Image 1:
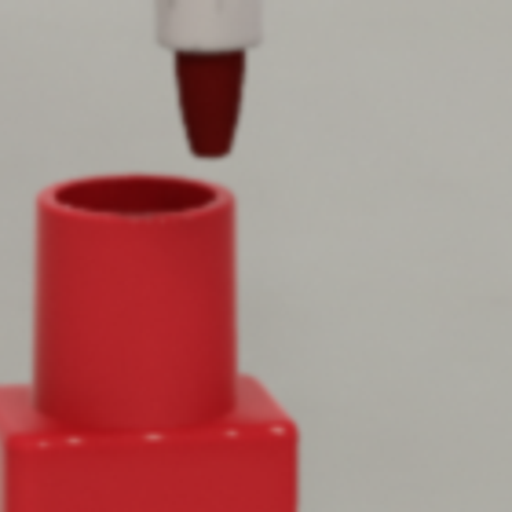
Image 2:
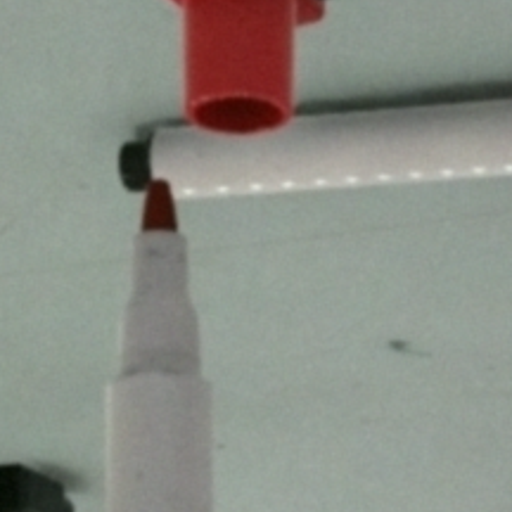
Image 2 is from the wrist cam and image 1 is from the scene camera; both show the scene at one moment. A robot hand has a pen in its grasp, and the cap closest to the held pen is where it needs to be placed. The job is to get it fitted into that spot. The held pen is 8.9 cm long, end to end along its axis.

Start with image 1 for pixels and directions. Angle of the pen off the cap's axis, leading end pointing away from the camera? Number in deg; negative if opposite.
-1

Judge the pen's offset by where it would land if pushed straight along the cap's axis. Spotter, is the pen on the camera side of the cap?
Yes

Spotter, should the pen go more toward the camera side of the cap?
No

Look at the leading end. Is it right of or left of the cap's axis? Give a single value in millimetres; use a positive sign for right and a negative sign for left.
+3.4

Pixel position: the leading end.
(210, 156)

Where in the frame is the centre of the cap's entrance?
(135, 195)

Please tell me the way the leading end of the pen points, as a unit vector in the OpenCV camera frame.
[0.03, 0.96, 0.28]

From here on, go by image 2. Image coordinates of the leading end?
(159, 180)

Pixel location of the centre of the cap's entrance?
(238, 114)

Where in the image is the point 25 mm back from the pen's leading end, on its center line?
(160, 465)

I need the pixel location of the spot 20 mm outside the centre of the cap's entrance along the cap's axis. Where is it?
(238, 348)

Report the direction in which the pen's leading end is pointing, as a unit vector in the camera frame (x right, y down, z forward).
[-0.01, -0.99, 0.14]

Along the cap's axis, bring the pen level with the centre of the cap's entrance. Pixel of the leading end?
(159, 139)

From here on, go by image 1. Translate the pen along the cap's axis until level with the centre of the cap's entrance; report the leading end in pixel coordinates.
(210, 236)
